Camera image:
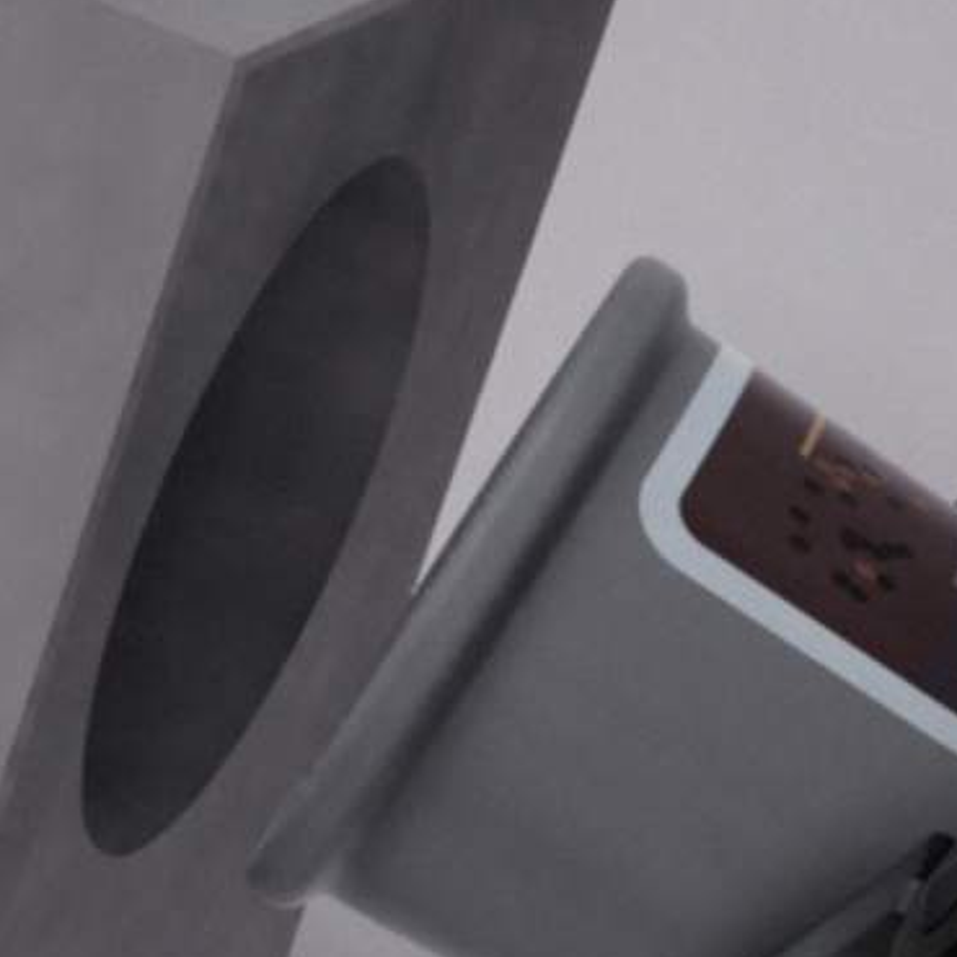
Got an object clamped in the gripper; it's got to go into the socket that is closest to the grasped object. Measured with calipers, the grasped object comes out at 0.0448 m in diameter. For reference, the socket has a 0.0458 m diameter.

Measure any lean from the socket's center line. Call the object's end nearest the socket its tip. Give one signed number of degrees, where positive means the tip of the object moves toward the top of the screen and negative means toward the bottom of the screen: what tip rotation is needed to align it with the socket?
-10
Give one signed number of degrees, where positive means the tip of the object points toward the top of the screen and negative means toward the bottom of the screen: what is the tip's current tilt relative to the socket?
10
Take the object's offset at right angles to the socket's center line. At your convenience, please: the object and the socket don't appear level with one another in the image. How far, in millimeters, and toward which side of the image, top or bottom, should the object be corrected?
Toward the bottom, 1 mm
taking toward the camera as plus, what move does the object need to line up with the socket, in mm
-3 mm
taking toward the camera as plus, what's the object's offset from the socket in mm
+3 mm
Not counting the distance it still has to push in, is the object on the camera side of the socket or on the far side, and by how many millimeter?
On the camera side, 3 mm.
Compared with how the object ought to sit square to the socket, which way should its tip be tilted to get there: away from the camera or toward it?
Away from the camera
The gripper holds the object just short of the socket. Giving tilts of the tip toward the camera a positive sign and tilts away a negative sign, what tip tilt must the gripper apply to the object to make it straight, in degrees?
-15°
